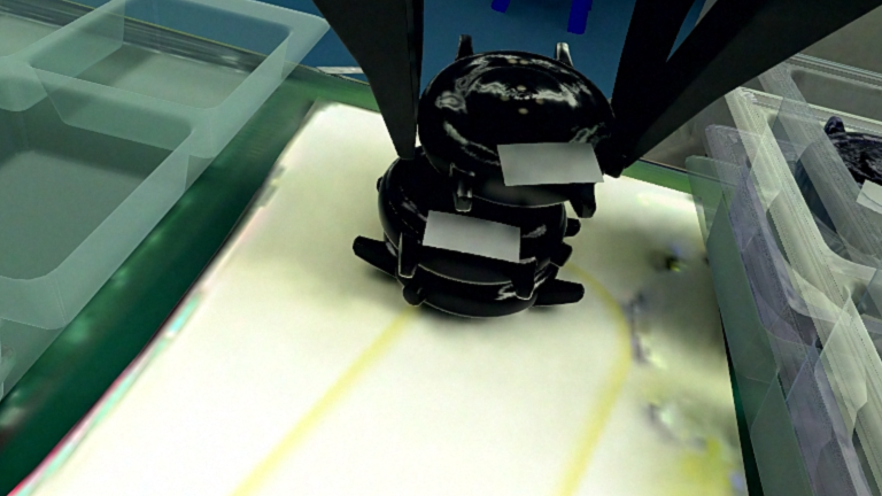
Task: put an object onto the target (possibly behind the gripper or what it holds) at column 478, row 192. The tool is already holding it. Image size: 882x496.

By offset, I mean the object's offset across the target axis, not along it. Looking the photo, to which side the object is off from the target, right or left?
Right

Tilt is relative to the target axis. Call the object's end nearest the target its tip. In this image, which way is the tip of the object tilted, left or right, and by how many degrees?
Right, 3 degrees

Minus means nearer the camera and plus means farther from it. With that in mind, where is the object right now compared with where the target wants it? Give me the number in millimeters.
+11.5 mm

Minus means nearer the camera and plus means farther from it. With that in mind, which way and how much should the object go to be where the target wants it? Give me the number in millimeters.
-11.5 mm

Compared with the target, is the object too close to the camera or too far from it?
Too far

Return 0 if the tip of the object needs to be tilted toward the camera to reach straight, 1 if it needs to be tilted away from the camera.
0
